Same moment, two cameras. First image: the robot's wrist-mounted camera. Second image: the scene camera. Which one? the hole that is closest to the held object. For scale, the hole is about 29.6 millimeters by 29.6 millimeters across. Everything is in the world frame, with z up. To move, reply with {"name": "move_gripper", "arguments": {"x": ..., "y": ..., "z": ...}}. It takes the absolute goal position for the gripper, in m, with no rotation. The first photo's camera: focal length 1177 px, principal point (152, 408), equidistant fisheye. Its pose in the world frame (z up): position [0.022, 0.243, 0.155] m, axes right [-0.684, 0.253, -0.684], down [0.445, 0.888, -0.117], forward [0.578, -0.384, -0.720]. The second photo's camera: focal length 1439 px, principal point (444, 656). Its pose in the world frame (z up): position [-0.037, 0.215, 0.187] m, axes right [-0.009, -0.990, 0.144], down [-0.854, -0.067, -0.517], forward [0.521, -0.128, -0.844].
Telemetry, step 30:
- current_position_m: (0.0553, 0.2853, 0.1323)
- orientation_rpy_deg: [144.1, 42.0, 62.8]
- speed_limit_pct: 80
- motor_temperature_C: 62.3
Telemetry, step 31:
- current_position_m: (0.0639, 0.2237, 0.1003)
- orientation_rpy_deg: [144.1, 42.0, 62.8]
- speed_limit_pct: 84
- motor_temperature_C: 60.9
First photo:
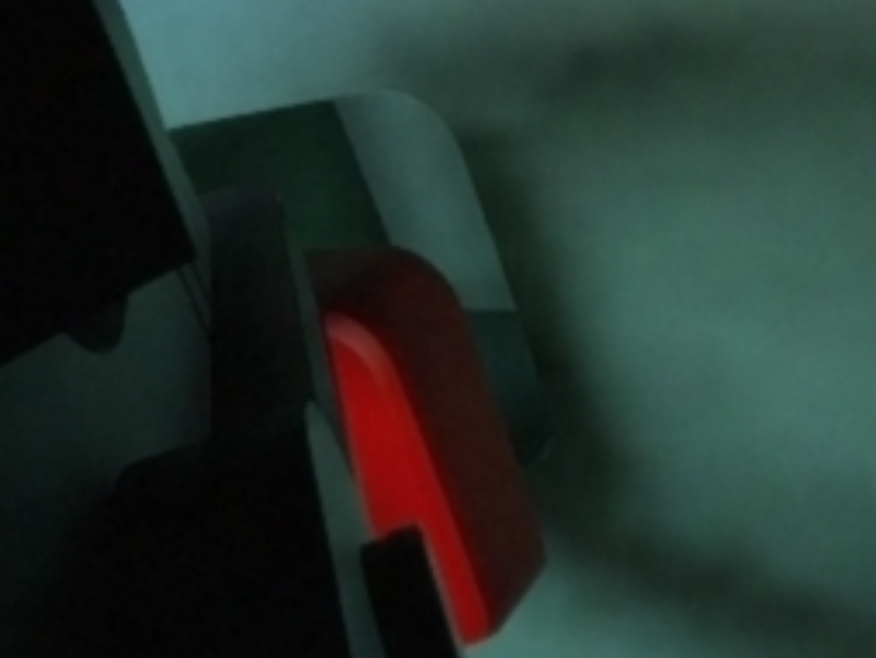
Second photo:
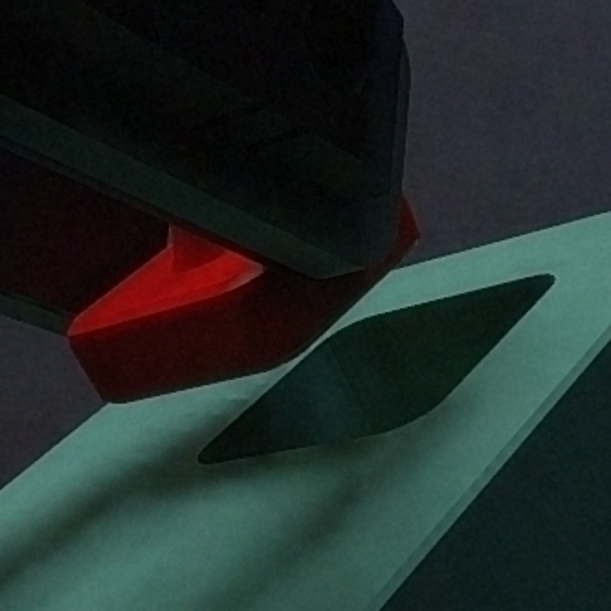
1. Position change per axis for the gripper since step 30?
(0.0086, -0.0616, -0.0320)
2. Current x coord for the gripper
0.0639
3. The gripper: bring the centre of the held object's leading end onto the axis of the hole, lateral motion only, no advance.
{"name": "move_gripper", "arguments": {"x": 0.0676, "y": 0.2177, "z": 0.1023}}
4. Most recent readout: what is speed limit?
84%
